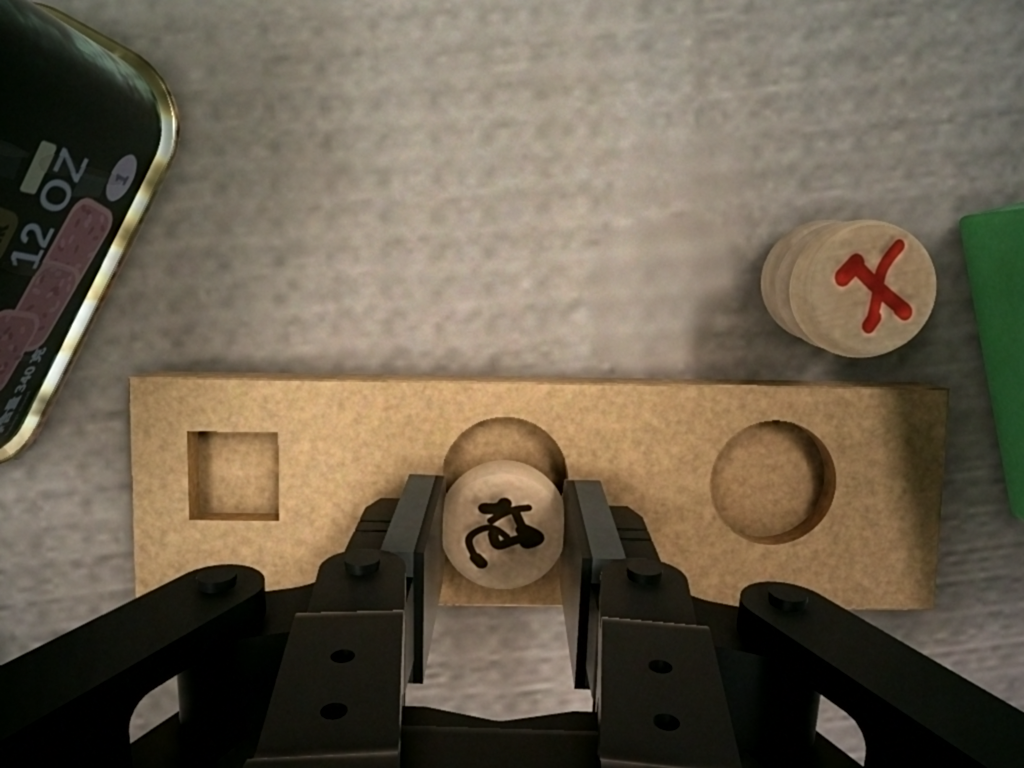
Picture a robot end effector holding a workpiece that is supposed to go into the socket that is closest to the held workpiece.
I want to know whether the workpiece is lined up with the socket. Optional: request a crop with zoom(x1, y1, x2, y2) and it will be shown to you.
zoom(370, 370, 690, 690)
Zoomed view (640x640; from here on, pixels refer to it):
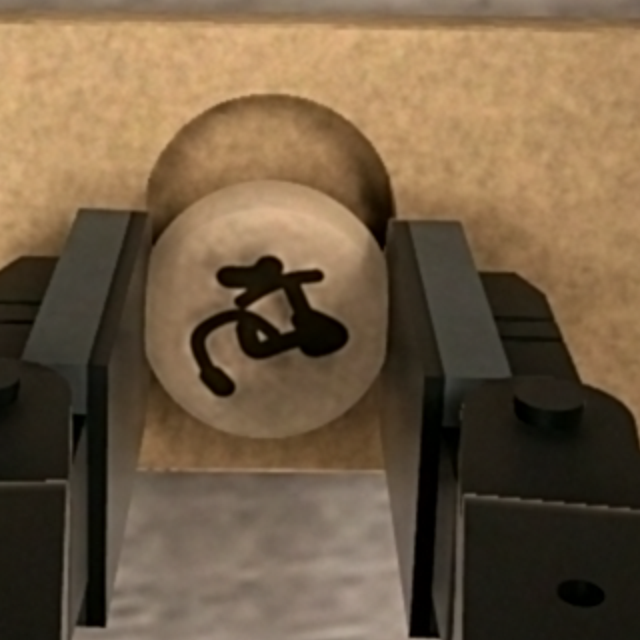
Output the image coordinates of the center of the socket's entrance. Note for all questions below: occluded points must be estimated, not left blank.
(269, 219)
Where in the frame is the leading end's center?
(267, 287)
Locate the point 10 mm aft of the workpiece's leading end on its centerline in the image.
(266, 329)
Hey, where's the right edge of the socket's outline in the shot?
(396, 219)
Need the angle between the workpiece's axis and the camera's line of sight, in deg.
23 degrees
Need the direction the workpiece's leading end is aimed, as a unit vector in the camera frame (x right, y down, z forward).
[0.00, -0.24, 0.97]
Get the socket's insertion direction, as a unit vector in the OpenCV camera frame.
[-0.01, -0.10, 0.99]
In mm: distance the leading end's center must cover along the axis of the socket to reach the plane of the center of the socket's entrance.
Hard to tell from nearly end-on: about 0 to 12 mm. A side view would help.
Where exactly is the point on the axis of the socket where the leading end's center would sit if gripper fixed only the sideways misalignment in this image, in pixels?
(269, 223)
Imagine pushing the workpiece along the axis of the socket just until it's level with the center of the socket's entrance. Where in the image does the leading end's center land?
(267, 283)
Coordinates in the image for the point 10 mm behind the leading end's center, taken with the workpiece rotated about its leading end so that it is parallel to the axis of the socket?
(267, 315)
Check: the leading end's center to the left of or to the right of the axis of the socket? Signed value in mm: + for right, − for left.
0
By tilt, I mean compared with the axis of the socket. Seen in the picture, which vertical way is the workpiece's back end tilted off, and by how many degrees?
Down, 8°
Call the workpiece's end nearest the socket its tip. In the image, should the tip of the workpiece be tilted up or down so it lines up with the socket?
down
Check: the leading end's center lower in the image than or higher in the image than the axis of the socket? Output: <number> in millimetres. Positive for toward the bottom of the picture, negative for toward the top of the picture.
7
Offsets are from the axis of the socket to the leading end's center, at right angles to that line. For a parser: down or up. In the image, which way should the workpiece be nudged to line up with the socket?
up
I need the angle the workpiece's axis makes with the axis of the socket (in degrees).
8 degrees
